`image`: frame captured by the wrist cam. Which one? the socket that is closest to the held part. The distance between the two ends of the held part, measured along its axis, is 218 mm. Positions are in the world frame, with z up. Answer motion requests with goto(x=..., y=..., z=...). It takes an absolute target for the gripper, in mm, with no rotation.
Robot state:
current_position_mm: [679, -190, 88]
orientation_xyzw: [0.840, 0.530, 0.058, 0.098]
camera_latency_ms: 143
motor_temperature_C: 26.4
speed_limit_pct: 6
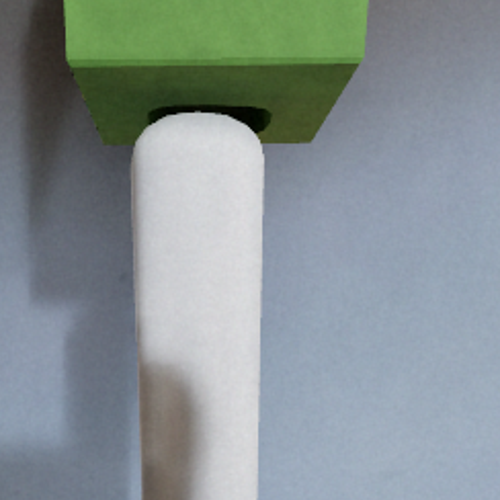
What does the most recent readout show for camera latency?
143 ms
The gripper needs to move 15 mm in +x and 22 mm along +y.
goto(x=694, y=-168, z=88)
